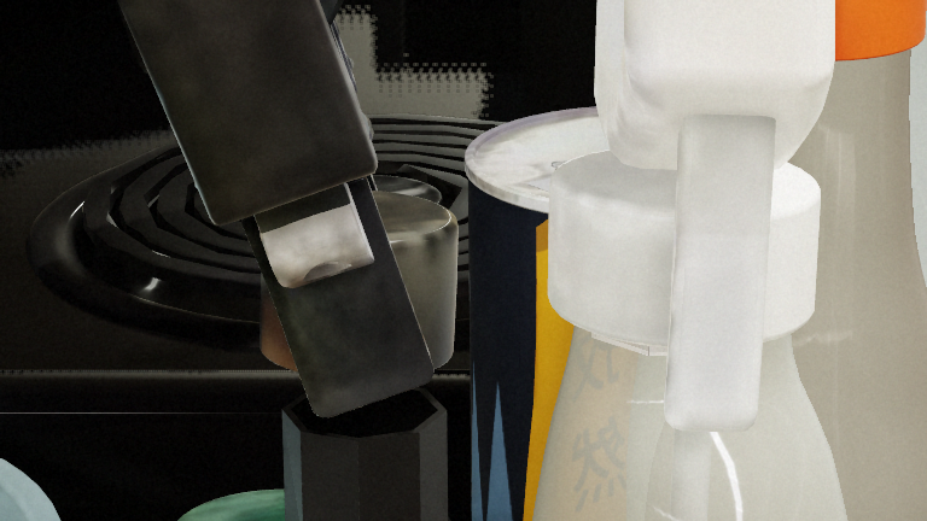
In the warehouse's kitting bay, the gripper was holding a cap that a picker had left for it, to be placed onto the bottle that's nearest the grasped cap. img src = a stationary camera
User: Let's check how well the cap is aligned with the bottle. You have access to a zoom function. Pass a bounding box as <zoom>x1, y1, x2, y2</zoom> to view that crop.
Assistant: <zoom>180, 221, 480, 521</zoom>
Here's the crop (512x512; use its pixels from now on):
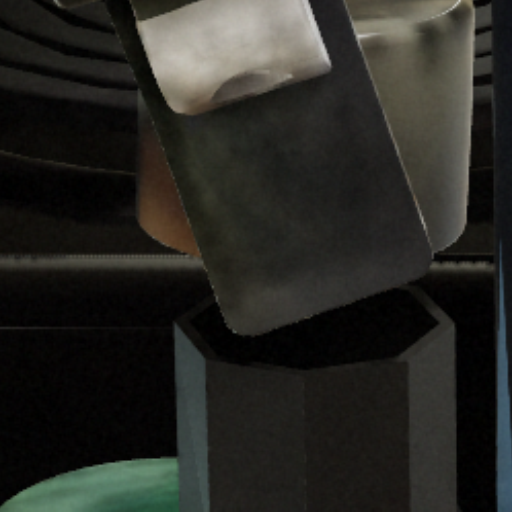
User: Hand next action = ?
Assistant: Swing the cap's upper end 3.9 degrees to the left, pivoting on its bottom. Move the cap 8.0 mm nearer to the camera. Then push it straight on.
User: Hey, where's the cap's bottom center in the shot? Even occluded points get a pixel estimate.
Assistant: (300, 221)
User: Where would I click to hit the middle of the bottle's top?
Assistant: (312, 322)
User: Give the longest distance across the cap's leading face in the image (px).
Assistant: 330
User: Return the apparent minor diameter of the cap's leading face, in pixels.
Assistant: 109
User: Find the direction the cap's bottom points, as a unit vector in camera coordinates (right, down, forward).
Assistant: [-0.06, 0.95, 0.30]
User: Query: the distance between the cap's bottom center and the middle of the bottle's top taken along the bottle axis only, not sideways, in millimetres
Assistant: 7.9
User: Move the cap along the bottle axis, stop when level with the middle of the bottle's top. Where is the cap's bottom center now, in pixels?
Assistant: (302, 293)
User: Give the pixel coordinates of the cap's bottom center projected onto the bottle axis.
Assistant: (310, 249)
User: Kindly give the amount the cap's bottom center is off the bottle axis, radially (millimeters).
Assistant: 8.0
